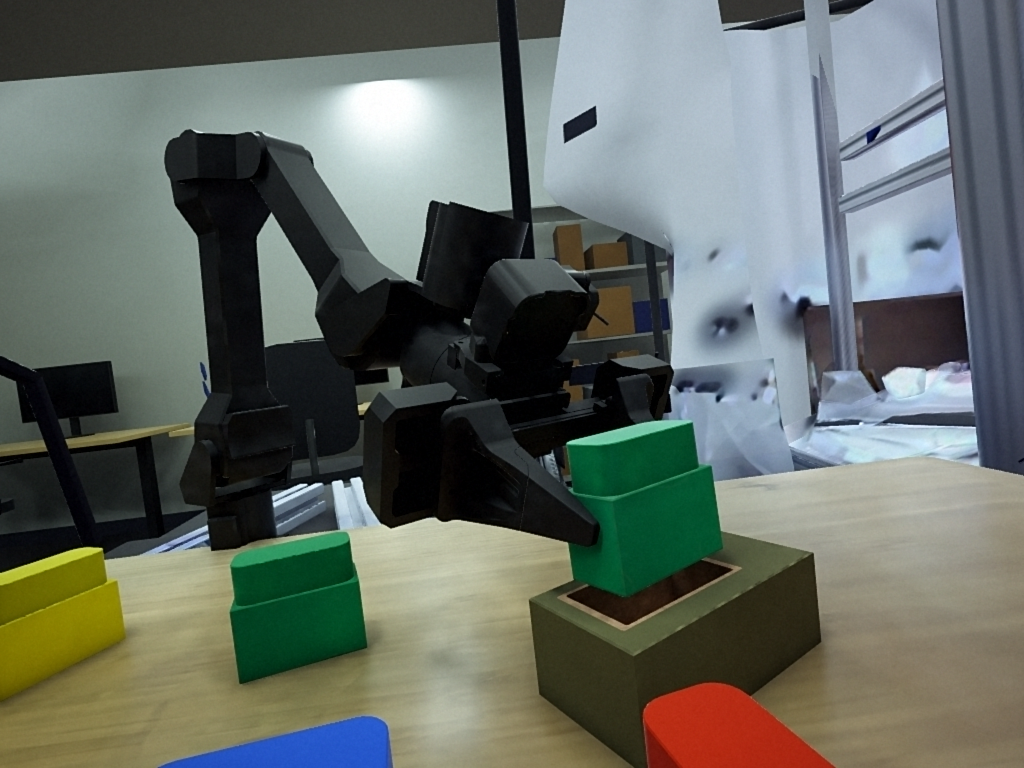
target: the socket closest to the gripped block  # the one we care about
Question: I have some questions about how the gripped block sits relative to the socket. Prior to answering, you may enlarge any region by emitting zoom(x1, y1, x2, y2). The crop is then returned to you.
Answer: zoom(440, 418, 790, 768)
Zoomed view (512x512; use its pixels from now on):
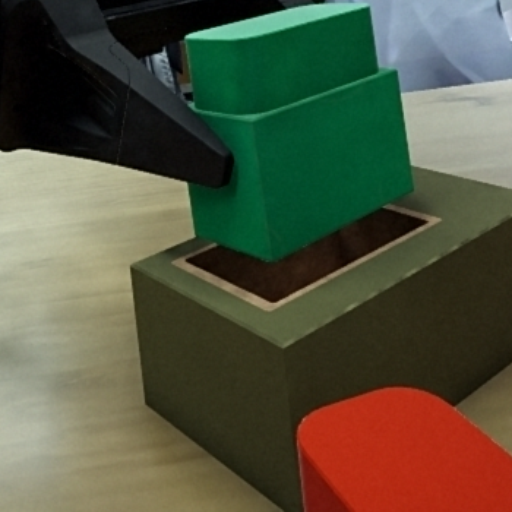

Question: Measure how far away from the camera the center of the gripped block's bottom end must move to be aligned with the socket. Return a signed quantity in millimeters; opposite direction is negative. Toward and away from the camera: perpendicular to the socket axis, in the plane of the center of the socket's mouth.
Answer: 1

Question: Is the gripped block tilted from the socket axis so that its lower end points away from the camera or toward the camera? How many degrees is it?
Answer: toward, 1°

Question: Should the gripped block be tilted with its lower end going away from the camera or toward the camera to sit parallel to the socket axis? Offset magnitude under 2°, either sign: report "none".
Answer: none

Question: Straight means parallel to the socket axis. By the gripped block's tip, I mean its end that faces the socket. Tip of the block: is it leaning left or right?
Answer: Right.
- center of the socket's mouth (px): [308, 240]
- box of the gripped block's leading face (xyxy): [193, 173, 416, 263]
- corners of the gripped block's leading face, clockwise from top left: [193, 235], [333, 173], [416, 190], [272, 263]
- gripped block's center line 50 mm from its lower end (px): [283, 47]
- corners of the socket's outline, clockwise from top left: [183, 260], [335, 193], [430, 221], [273, 304]
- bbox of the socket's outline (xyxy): [183, 193, 430, 304]
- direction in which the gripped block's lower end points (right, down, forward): [0.14, 0.99, 0.01]
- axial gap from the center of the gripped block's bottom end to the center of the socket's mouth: 9 mm
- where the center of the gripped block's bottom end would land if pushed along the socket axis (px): [309, 241]
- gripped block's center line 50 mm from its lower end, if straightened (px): [290, 47]
